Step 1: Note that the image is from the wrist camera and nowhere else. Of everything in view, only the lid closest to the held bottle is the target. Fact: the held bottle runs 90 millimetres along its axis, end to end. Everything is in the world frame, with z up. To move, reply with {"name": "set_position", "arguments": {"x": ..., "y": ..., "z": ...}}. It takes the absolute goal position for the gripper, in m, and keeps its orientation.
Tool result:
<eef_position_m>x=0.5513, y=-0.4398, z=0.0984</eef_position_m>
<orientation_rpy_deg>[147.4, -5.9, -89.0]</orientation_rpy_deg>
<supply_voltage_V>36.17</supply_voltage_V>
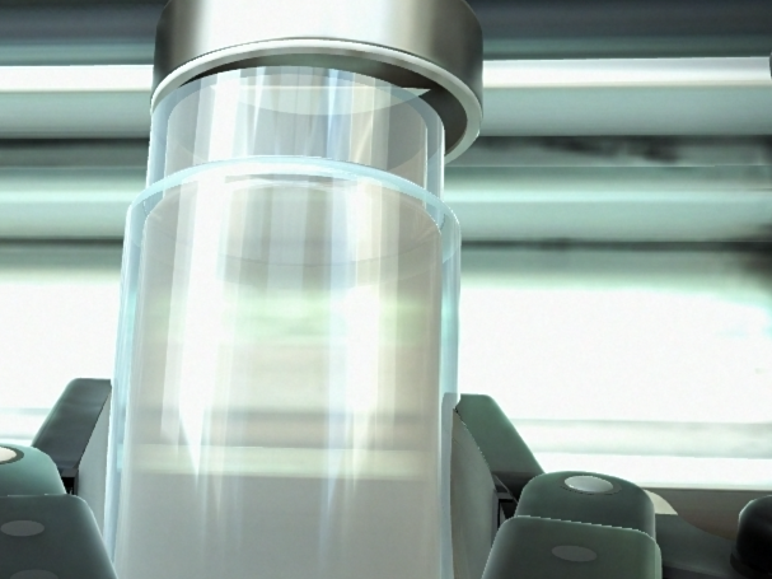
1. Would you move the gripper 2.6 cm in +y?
{"name": "set_position", "arguments": {"x": 0.5513, "y": -0.4138, "z": 0.0984}}
